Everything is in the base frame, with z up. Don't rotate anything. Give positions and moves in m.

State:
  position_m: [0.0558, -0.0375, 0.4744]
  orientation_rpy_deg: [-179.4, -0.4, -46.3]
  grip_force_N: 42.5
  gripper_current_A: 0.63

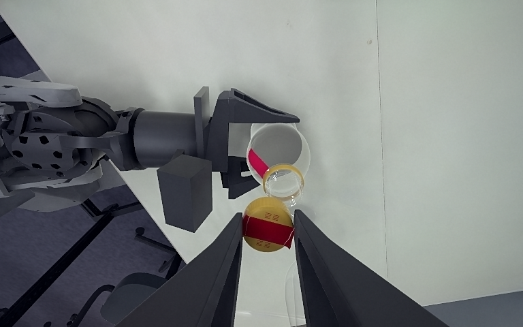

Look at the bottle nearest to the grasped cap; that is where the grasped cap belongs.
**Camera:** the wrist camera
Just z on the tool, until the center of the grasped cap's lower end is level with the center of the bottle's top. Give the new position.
[0.0558, -0.0375, 0.4546]
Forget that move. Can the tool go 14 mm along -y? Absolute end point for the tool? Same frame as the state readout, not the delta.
[0.0558, -0.0515, 0.4744]
